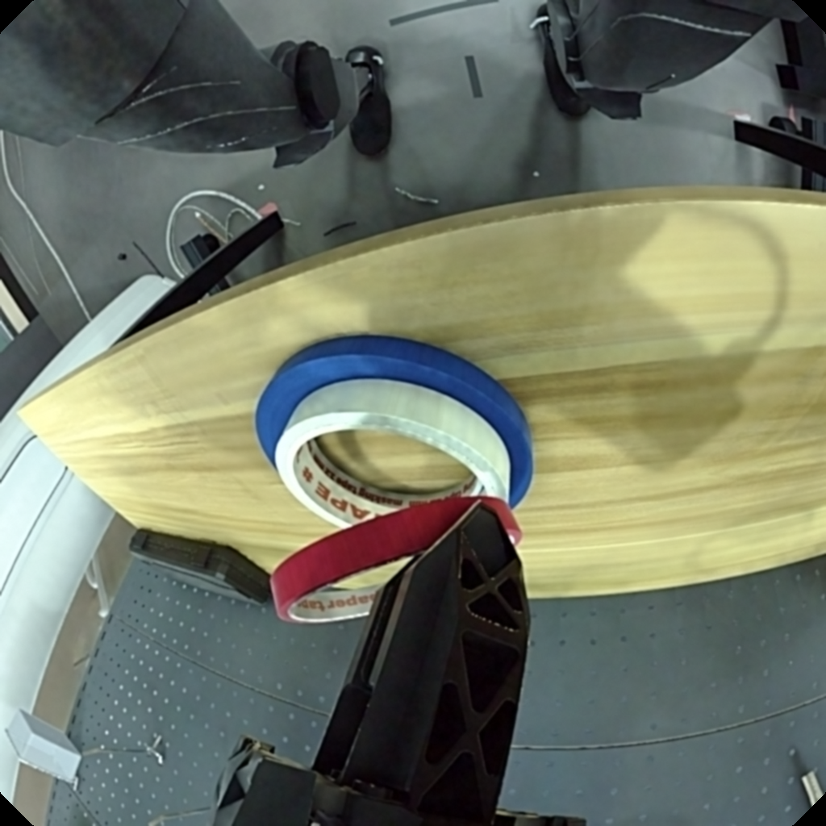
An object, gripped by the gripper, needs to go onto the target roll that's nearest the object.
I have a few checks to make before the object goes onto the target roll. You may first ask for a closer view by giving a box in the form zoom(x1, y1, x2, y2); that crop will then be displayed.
zoom(130, 310, 560, 740)
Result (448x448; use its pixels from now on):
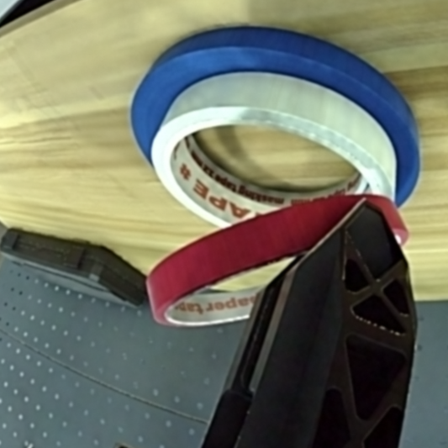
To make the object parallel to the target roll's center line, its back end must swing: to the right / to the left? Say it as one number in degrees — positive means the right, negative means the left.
-30
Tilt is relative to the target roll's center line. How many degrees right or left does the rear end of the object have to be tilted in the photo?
30° left.
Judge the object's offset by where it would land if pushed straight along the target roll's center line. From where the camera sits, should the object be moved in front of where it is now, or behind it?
behind
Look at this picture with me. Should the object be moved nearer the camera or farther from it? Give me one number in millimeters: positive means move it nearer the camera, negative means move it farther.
-1.1 mm
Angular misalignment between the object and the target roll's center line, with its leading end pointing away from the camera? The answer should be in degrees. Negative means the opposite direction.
-3
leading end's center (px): (275, 257)
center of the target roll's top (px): (270, 196)
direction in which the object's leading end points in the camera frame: [-0.33, -0.76, 0.56]
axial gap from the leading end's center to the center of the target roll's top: 23.2 mm
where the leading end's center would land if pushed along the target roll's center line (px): (288, 198)
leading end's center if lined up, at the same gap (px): (256, 253)
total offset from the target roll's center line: 6.6 mm
